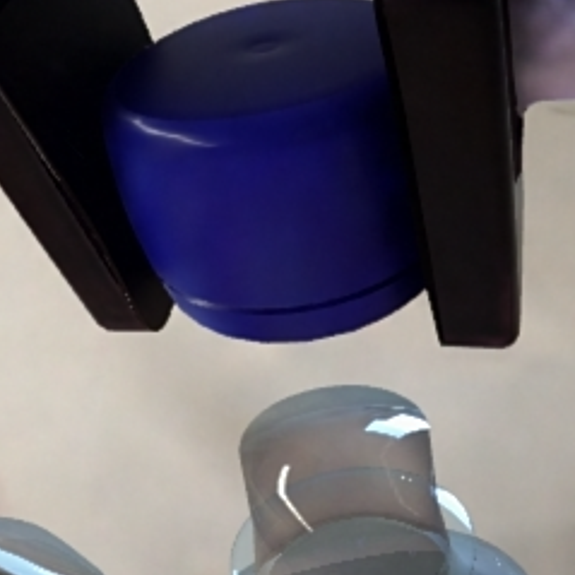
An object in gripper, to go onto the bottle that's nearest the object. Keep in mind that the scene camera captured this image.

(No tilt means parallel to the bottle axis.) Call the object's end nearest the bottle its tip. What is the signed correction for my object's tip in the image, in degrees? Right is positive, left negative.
-2°
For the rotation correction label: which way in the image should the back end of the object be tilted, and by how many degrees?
Right, 2°
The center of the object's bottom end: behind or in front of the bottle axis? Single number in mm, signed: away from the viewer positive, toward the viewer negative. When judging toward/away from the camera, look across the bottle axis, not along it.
-3
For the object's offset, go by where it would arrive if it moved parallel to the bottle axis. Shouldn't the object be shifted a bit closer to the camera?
No
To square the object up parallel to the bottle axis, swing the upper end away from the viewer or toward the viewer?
Away
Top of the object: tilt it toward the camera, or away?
Away
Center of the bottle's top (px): [333, 435]
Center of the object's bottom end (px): [307, 247]
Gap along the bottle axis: 25 mm
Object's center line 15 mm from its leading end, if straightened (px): [284, 100]
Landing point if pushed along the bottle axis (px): [339, 448]
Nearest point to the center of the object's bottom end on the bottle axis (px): [301, 238]
